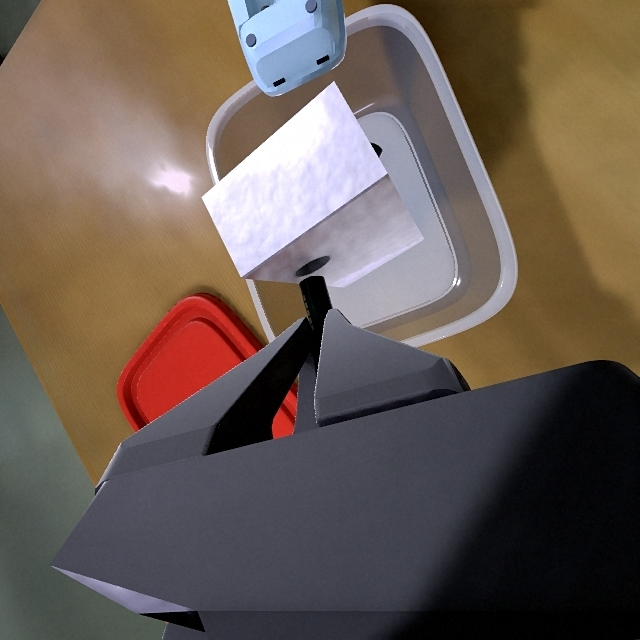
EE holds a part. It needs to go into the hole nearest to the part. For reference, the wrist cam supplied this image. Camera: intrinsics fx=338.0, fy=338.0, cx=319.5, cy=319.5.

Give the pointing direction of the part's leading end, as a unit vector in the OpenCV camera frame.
[-0.26, -0.94, 0.21]
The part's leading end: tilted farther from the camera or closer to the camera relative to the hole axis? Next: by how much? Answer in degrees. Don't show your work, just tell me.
5° farther
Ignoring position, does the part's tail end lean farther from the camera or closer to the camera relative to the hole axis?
closer
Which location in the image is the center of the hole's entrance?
[312, 266]
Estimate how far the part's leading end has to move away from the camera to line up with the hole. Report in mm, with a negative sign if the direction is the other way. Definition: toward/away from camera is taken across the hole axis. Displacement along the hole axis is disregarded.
0
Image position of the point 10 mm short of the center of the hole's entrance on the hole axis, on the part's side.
[324, 289]
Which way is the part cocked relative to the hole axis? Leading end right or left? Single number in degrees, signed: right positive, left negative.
+11
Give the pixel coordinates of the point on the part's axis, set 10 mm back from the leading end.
[317, 301]
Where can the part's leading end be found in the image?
[310, 277]
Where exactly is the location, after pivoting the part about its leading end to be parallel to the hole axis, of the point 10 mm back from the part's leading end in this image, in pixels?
[322, 300]
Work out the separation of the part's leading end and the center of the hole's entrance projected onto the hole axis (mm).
3
